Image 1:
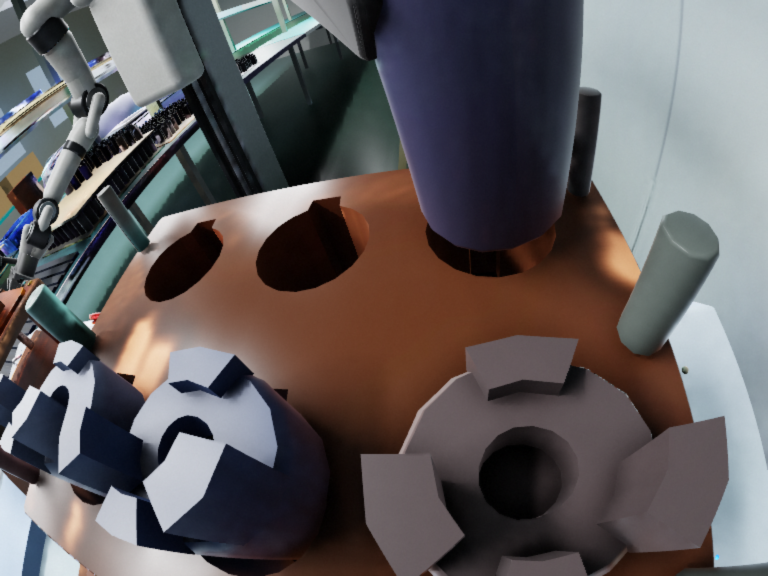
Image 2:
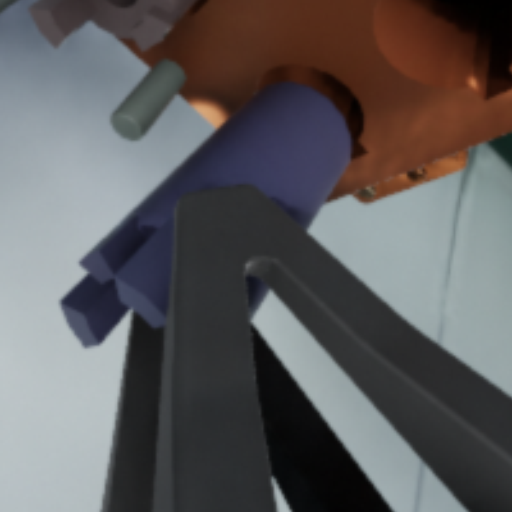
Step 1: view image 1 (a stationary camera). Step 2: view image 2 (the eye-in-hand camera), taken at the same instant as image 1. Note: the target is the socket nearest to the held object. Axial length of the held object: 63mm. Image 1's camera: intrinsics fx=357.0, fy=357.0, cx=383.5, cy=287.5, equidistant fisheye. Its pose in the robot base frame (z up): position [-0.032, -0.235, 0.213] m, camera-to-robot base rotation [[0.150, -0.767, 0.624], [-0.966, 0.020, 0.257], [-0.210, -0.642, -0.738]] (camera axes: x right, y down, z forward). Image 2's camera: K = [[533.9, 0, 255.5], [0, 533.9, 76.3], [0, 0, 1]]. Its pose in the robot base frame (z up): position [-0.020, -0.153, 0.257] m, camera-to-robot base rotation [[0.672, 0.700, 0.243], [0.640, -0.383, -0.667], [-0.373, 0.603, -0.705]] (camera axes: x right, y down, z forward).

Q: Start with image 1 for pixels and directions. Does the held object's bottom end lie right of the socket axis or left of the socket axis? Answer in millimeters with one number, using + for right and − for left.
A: 1

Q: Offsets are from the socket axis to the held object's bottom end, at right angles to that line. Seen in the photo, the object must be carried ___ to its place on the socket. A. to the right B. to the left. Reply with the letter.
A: B

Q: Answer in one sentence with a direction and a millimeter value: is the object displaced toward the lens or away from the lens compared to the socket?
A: It is displaced 2 mm toward the lens.

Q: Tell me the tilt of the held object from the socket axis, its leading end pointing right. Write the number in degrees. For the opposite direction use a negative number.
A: 1

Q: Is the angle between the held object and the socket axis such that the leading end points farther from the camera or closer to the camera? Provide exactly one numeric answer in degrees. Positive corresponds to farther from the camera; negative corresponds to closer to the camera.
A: 12

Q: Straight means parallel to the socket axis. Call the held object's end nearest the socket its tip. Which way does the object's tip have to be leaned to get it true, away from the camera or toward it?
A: Toward
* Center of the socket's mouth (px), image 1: x=489, y=220
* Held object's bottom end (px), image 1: x=492, y=198
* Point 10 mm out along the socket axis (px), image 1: x=488, y=183
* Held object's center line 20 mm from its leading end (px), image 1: x=486, y=117
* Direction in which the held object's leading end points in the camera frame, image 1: [0.26, 0.47, 0.84]
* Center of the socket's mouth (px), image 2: x=313, y=116
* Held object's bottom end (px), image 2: x=296, y=131
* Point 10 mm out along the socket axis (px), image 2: x=300, y=143
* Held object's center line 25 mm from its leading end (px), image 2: x=245, y=193
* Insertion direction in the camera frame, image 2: [0.37, -0.60, 0.70]
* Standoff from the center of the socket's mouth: 8 mm
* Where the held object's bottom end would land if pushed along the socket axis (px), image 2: x=306, y=111
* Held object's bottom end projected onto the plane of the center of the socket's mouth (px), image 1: x=492, y=226

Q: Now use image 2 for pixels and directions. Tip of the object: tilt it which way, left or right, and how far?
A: 9° to the left

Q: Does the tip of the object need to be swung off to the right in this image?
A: No.
